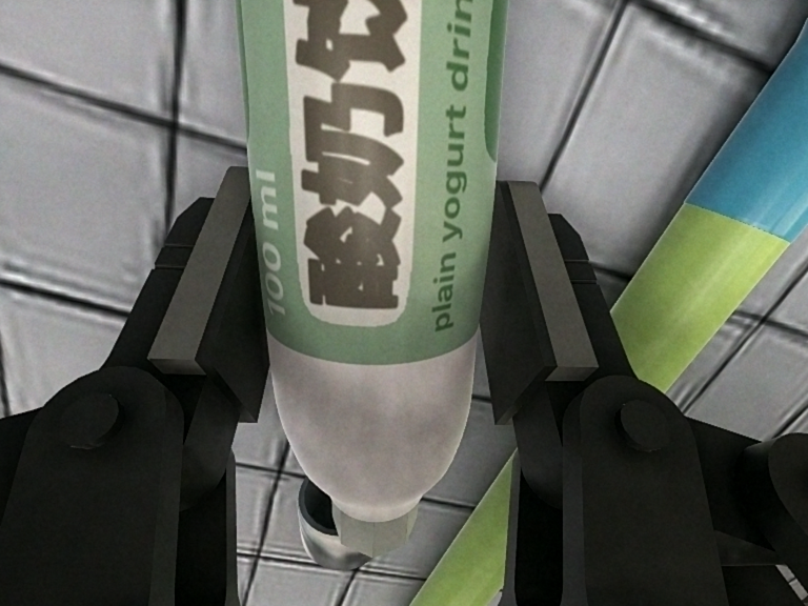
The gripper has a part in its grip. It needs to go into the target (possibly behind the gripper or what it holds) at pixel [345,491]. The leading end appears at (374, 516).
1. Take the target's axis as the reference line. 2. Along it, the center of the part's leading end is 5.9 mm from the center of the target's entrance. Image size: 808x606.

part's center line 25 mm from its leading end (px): (376, 433)
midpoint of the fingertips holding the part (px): (384, 234)
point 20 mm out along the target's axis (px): (341, 437)
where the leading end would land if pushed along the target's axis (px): (375, 531)
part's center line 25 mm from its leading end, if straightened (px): (374, 439)
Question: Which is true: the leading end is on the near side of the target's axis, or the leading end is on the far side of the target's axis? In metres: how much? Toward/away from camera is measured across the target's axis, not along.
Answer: near side, 0.0118 m
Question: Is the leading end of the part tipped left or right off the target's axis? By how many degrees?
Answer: left, 1 degree
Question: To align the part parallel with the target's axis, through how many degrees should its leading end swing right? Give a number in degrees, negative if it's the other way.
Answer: 1
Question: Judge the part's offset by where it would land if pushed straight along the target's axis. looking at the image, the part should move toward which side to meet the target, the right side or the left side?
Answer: the left side
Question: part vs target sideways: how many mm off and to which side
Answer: 7.3 mm, right
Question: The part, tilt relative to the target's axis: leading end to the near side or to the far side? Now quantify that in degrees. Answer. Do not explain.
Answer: near side, 4 degrees
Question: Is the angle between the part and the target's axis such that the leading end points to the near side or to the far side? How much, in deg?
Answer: near side, 4 degrees
